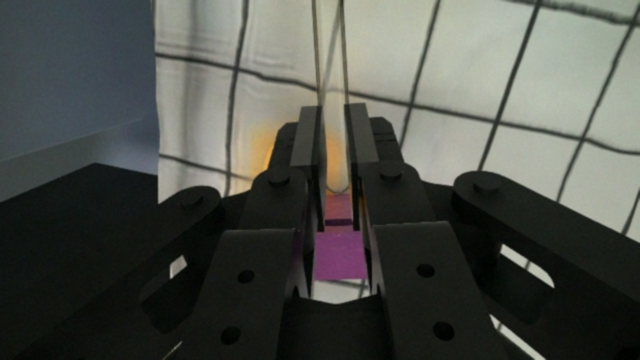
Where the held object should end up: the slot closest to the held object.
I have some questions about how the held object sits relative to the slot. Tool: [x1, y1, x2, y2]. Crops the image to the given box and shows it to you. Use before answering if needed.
[270, 110, 440, 280]
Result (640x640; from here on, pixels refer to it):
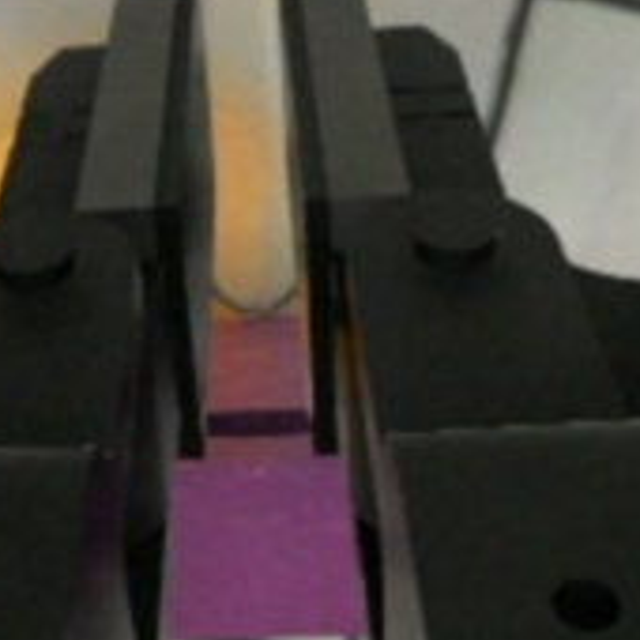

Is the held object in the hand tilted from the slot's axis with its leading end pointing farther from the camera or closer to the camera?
farther

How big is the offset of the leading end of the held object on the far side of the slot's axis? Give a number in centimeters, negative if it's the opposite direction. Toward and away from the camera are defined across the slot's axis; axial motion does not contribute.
-0.52

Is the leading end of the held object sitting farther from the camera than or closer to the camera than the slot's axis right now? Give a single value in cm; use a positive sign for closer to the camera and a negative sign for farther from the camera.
0.52

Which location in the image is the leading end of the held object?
[257, 313]

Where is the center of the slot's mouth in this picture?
[262, 423]

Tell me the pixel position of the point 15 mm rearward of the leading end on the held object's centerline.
[249, 167]

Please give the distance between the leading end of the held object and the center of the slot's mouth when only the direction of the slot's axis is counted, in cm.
1.42

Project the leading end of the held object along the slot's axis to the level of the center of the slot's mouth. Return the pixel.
[264, 445]

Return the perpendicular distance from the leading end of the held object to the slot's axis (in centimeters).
0.52

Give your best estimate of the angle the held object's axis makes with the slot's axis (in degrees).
5
